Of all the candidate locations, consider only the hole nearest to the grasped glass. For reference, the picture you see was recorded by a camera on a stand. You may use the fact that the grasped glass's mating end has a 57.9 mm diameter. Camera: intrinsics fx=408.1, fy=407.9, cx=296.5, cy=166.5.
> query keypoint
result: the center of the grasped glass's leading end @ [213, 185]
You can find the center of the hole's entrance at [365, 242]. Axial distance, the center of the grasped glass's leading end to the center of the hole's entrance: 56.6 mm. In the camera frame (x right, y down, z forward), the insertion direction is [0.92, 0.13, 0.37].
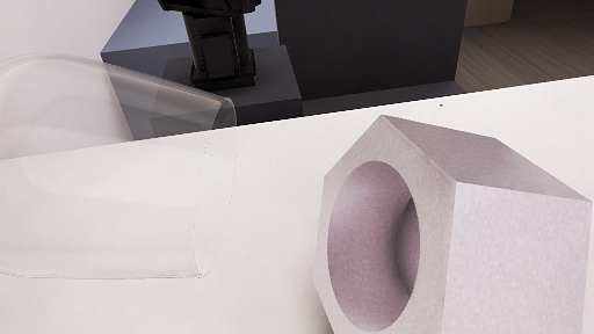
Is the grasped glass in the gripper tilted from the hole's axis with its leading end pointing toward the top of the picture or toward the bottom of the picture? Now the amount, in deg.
down, 1°

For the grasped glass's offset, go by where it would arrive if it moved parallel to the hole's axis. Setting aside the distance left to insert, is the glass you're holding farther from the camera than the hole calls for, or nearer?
Nearer
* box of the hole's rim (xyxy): [327, 160, 420, 331]
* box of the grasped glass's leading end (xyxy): [194, 97, 237, 277]
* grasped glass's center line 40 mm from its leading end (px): [64, 165]
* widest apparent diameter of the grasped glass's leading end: 183 px
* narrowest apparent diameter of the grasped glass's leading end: 34 px
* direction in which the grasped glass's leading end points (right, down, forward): [0.92, 0.15, 0.36]
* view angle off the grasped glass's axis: 80°
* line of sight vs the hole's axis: 58°
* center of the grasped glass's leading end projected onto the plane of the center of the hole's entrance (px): [371, 203]
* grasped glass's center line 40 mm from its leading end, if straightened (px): [64, 169]
